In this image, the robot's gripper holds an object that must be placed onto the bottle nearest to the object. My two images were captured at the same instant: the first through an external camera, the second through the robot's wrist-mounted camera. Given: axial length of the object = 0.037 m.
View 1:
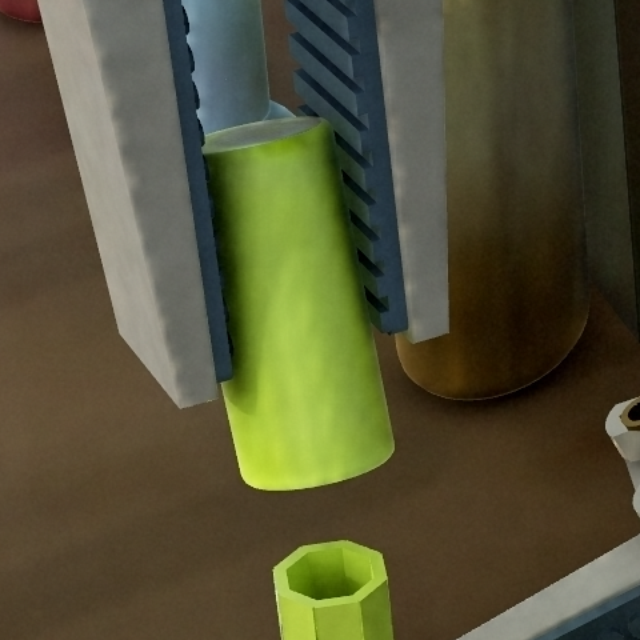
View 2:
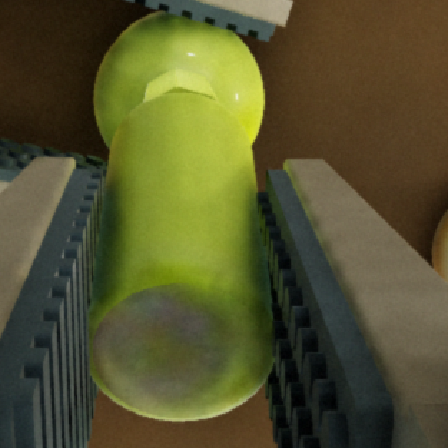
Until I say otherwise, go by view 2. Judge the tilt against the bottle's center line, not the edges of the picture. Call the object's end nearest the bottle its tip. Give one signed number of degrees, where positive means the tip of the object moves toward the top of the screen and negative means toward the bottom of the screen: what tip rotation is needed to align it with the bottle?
-19
